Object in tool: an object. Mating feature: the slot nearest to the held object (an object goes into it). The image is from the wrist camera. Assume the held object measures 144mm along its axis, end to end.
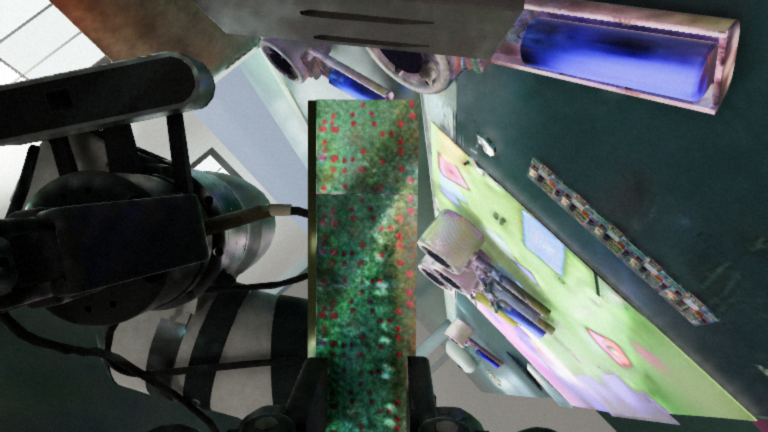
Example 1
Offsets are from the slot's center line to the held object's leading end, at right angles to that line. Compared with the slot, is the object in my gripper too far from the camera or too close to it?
It's too far from the camera.
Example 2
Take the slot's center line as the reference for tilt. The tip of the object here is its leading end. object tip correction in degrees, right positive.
6
